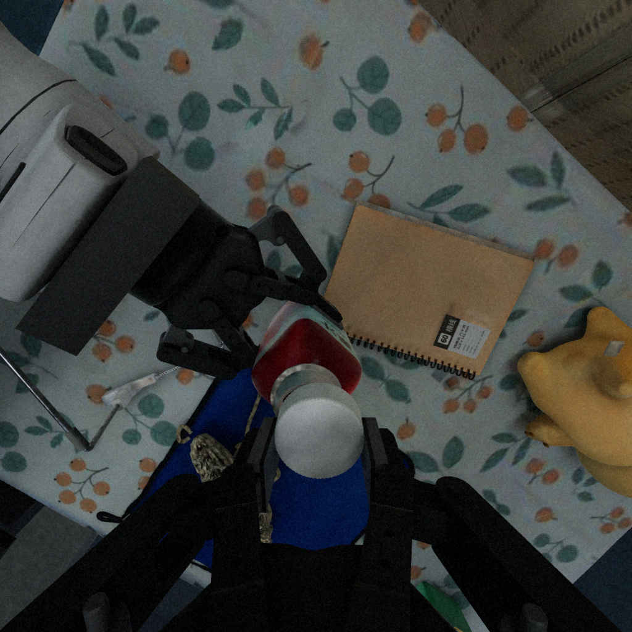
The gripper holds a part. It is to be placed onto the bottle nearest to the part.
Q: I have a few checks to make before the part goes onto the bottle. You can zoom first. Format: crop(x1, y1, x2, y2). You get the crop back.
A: crop(240, 340, 400, 500)
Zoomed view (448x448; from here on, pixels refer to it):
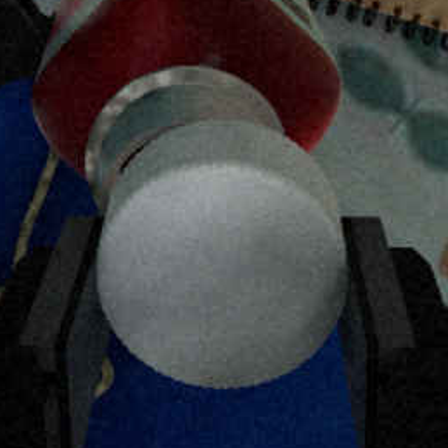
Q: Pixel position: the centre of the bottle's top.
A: [188, 206]
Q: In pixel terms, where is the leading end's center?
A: [223, 227]
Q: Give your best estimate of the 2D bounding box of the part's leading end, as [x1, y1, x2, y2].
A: [107, 118, 340, 331]
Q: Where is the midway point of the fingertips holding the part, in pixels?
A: [222, 282]
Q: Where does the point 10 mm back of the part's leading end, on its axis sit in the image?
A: [222, 258]
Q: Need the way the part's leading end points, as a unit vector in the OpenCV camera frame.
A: [0.03, -0.21, 0.98]
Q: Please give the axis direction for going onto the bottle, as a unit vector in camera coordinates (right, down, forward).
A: [-0.03, -0.24, 0.97]
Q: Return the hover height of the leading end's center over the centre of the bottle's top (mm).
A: 7.7
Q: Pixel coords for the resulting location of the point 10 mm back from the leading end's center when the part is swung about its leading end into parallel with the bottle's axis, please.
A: [225, 260]
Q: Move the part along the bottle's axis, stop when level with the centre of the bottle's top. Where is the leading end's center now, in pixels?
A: [221, 204]
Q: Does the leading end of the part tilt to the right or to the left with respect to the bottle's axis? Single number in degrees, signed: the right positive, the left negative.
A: 3
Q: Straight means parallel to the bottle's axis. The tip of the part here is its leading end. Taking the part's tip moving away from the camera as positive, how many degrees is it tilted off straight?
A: 2°
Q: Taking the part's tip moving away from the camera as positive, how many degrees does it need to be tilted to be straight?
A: -2°
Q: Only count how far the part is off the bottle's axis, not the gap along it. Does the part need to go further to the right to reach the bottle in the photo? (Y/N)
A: N
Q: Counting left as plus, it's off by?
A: -6.1 mm
